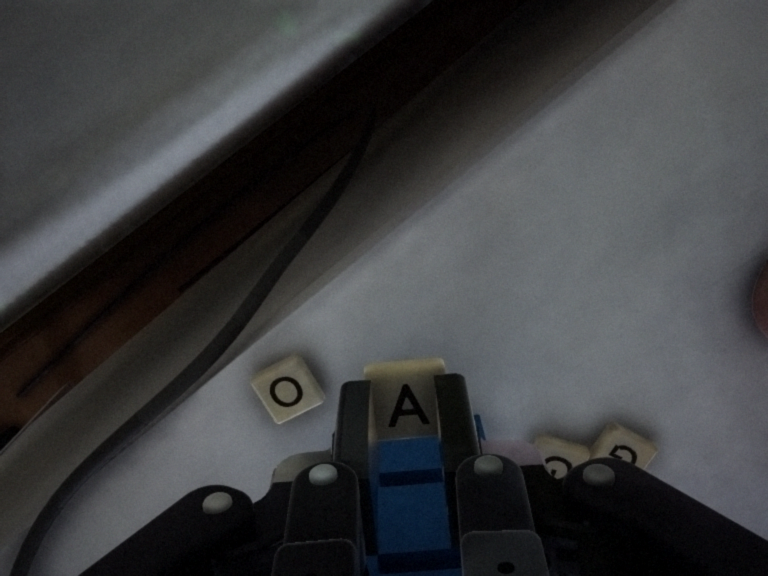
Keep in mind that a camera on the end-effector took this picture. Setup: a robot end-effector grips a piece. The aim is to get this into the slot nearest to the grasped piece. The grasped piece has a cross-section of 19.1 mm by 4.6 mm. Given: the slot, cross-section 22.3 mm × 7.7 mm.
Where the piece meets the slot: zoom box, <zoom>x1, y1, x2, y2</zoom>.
<zoom>220, 226, 570, 576</zoom>
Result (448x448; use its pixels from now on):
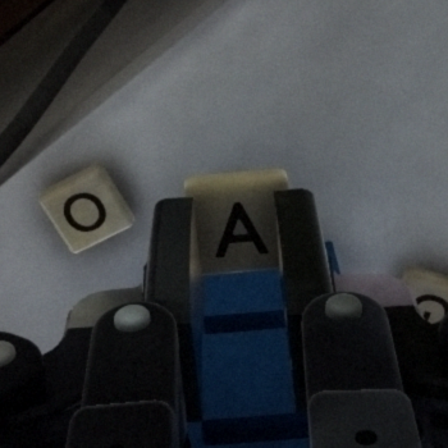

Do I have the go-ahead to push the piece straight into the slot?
Not yet. Move the piece 4 mm nearer to the camera. Then push it straight in.

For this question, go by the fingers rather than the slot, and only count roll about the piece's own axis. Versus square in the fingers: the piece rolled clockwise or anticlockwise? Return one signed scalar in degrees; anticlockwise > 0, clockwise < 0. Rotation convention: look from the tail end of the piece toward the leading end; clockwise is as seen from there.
1.9
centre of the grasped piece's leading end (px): (243, 268)
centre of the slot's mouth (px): (257, 428)
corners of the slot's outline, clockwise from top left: (201, 420), (311, 411), (315, 437), (201, 446)
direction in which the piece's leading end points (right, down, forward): [0.09, 0.95, 0.31]
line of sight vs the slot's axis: 51.5°

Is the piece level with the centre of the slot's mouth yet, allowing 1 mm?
no
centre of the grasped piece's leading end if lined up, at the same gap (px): (243, 278)
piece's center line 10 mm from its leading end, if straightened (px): (239, 221)
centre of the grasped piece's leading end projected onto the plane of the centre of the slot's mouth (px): (257, 415)
